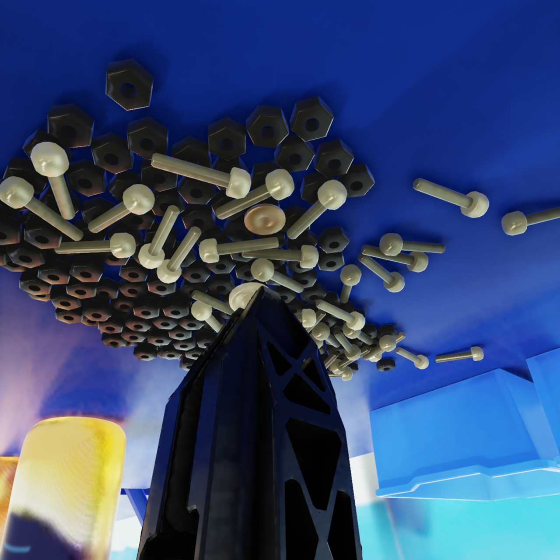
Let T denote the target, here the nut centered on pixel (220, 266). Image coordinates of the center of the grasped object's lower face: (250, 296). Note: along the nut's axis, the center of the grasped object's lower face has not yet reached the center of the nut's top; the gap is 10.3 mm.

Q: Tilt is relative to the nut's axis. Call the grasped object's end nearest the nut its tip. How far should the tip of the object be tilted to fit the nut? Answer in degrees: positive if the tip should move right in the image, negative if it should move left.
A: +4°
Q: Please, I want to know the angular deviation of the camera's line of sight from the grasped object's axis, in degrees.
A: 50
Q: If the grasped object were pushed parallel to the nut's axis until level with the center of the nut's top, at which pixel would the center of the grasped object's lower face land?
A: (249, 266)
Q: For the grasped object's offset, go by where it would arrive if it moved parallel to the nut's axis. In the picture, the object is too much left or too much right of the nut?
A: Too much right
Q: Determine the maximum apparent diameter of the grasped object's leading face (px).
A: 42
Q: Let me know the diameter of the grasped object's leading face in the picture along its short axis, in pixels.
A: 27
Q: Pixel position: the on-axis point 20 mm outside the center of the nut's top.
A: (218, 329)
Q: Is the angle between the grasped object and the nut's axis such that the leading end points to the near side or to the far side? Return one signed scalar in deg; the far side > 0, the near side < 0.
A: 8
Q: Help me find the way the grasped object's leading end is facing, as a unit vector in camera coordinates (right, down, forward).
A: [-0.14, -0.73, 0.67]
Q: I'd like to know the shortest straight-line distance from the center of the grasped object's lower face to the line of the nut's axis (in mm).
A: 8.2
